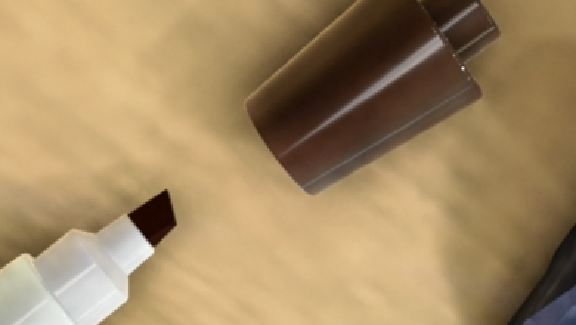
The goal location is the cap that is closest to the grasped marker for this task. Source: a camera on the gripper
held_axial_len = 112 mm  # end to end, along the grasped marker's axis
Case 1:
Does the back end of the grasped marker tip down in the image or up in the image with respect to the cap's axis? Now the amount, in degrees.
3° down
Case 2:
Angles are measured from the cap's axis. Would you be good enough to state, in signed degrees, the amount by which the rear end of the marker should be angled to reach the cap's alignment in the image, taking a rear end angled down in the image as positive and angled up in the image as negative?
-3°
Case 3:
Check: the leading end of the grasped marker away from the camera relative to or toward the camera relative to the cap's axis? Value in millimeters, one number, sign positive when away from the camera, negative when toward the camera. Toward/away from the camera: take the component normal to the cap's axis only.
2
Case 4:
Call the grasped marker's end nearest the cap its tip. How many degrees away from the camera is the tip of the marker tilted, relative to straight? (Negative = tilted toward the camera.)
14°
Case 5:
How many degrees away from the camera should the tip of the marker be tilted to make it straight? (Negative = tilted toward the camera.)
-14°
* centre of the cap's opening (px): (279, 148)
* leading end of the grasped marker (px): (175, 199)
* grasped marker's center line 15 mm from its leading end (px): (89, 268)
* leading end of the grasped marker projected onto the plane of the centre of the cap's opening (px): (268, 131)
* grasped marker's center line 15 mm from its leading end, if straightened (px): (90, 261)
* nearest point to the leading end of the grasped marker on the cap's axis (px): (184, 216)
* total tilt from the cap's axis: 14°
